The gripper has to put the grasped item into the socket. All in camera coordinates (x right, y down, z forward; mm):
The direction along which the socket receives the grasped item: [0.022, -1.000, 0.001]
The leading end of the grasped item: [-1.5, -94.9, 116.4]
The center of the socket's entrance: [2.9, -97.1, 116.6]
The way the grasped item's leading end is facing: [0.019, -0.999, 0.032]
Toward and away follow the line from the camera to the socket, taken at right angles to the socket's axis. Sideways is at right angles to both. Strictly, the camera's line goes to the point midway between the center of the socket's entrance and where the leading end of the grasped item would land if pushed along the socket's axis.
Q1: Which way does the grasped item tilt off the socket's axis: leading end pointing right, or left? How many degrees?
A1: 0 deg
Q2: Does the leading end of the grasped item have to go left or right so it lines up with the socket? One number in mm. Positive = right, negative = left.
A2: 4.3
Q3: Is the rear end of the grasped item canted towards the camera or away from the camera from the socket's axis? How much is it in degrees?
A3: Towards, 2 deg
